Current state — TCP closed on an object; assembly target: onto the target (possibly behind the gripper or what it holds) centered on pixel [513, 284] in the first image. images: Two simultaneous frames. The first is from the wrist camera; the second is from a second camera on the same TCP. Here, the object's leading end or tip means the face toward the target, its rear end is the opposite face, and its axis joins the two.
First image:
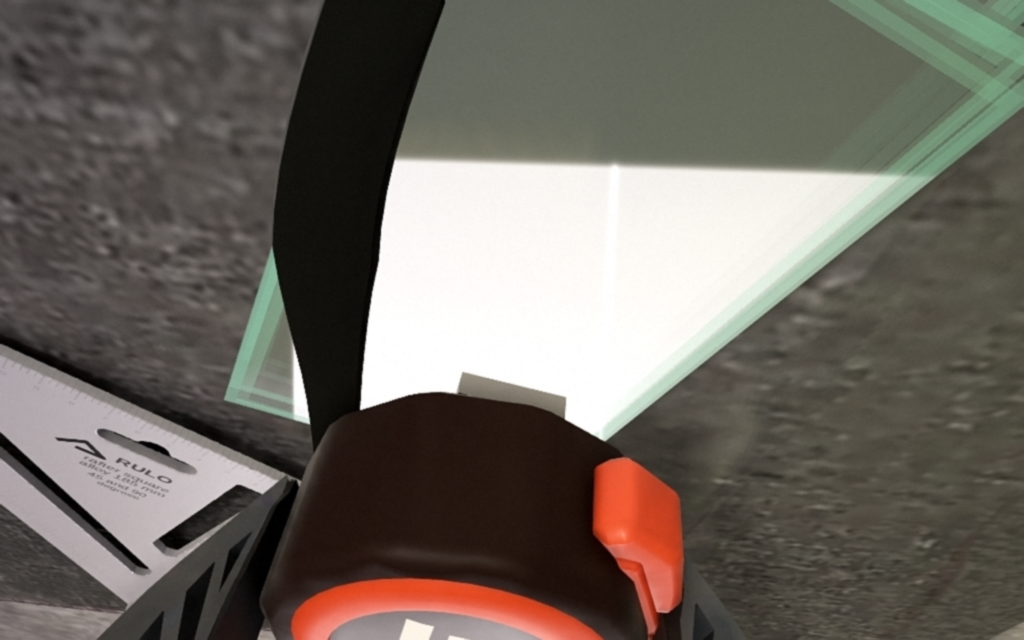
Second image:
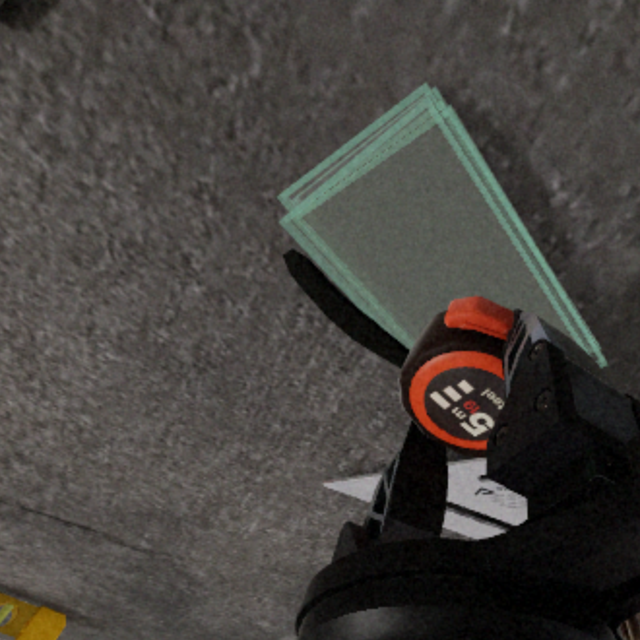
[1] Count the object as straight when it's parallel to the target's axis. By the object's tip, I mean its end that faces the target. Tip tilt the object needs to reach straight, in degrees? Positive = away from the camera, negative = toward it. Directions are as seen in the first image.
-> -7°

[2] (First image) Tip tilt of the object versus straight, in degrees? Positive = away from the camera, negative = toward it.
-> +7°

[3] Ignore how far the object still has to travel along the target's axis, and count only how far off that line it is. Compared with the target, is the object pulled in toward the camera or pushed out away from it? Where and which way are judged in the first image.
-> Pulled in

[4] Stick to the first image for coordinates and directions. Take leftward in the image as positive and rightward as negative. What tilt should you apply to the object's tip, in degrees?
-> 2°

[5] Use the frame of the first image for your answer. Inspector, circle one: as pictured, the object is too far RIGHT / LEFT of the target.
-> Left

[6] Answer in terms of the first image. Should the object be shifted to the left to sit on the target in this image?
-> No
